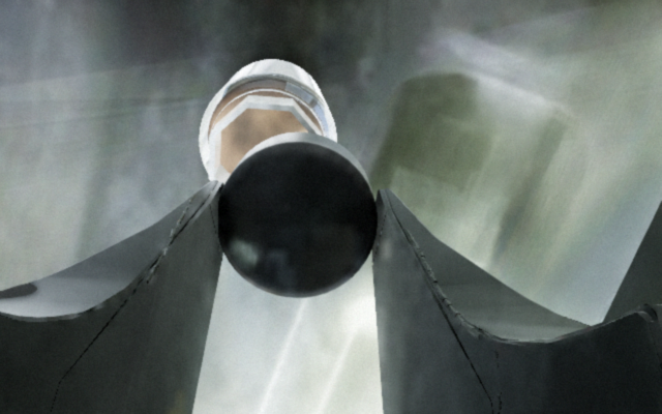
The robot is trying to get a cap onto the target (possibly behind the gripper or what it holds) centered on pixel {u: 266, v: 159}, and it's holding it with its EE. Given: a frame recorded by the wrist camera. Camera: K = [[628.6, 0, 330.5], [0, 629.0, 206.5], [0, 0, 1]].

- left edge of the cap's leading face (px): (226, 205)
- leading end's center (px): (299, 204)
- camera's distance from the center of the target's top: 16.4 cm
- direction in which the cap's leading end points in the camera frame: [-0.01, -0.22, 0.97]
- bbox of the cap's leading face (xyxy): [227, 132, 372, 274]
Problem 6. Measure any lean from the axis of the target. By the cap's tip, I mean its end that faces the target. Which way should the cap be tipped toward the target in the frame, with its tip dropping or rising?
rising
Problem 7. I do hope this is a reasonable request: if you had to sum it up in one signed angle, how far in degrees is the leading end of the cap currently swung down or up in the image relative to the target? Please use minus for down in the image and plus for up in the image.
-4°
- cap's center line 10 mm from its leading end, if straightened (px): (300, 217)
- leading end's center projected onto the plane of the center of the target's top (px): (298, 195)
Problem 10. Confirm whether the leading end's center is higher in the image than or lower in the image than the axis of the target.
lower
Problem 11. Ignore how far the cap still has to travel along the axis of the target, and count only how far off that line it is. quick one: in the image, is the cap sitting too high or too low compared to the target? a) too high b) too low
b
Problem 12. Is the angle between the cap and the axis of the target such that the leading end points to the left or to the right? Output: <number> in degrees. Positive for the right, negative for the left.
4
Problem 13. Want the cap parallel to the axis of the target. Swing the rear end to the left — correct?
no
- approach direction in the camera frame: [-0.07, -0.29, 0.95]
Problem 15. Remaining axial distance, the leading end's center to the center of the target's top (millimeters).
Unclear when looking along the axis: roughly 0 to 11 mm. A look from the side would settle it.
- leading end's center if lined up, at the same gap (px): (265, 167)
